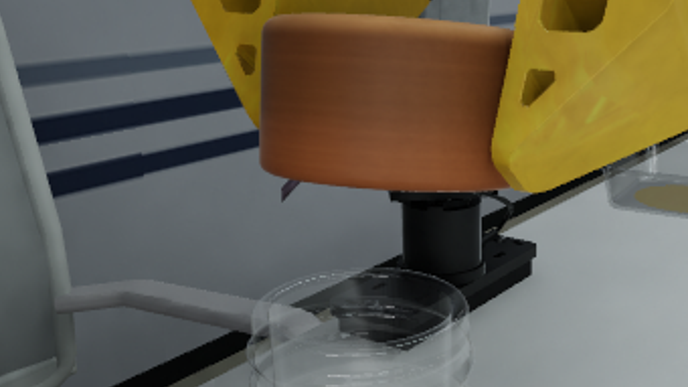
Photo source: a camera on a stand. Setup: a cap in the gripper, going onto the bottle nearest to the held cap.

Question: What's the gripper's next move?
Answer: Swing the cap's back end 4.4° to the left and 8.0° toward the viewer, pivoting on its lower end. Move the cap 6.8 mm to the left and 23.9 mm toward the viewer. Then push it straight on.
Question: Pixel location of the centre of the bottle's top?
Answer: [360, 303]
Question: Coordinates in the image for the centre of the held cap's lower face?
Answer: [395, 175]
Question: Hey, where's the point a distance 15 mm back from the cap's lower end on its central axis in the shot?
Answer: [398, 94]
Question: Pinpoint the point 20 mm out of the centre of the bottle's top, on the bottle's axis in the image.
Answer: [355, 186]
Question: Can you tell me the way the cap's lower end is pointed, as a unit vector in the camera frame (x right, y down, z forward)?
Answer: [-0.06, 0.98, 0.18]
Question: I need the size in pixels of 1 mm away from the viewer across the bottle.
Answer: 2.3
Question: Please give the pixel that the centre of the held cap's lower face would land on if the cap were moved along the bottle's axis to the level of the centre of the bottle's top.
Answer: [397, 253]
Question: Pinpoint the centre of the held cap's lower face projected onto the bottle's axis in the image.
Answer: [356, 213]
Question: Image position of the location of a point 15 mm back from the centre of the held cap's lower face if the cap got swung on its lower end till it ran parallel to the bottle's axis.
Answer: [392, 95]
